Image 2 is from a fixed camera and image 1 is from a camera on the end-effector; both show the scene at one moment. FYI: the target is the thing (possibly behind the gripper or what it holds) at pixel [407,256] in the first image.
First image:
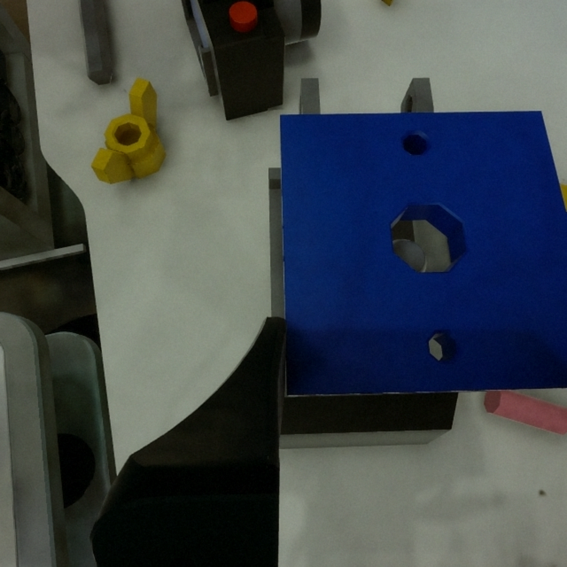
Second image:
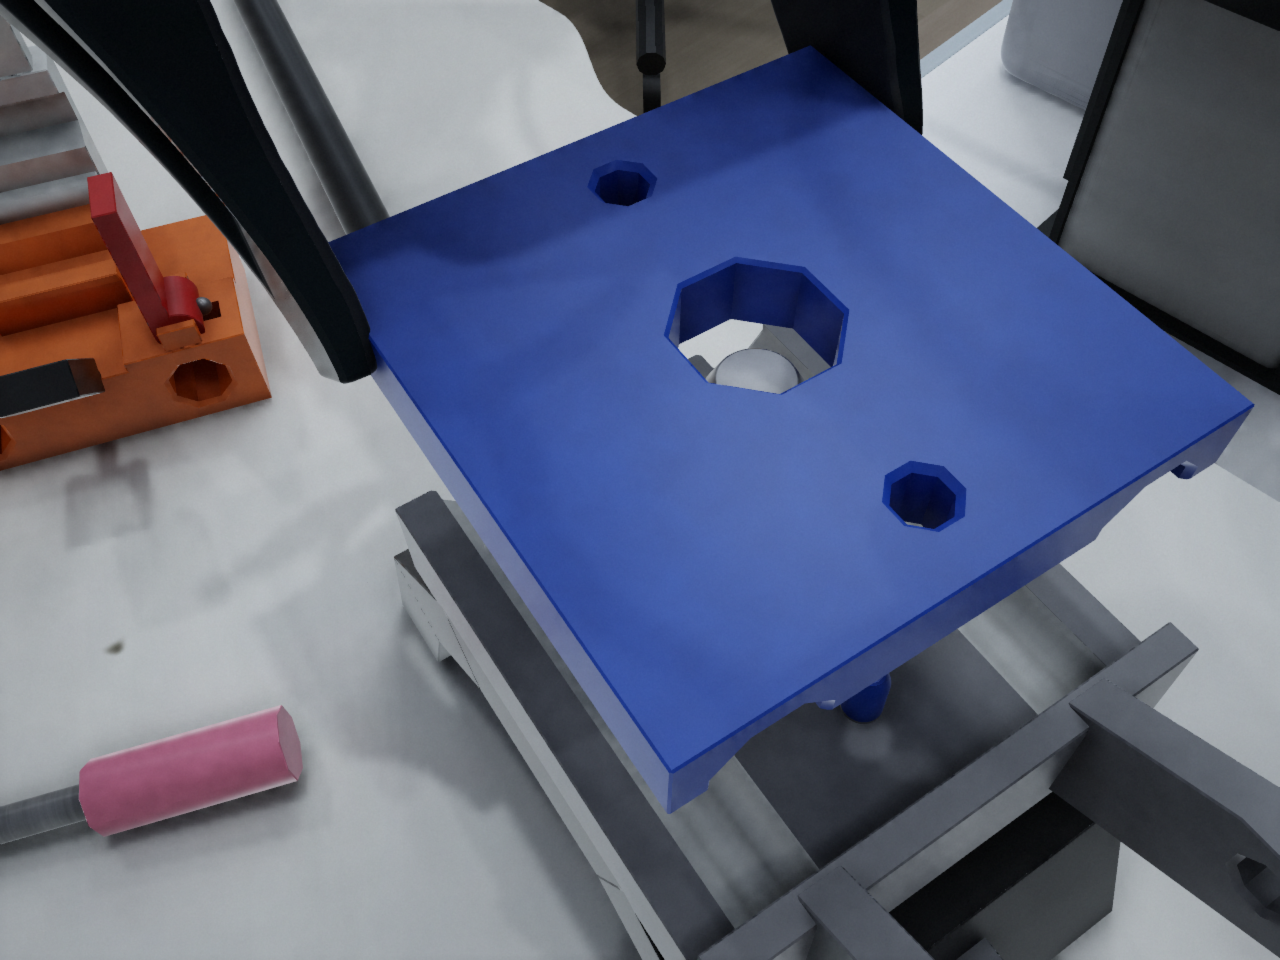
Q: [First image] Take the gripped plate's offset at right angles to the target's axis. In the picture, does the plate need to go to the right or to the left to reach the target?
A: It needs to go to the left.
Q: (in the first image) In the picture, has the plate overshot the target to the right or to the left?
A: It has overshot to the right.
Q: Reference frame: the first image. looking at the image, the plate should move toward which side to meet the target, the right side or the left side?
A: the left side
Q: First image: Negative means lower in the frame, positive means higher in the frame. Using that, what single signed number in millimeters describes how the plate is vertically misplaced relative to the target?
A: +1 mm
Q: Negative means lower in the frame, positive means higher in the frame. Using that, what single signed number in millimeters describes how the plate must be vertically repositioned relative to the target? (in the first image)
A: -1 mm
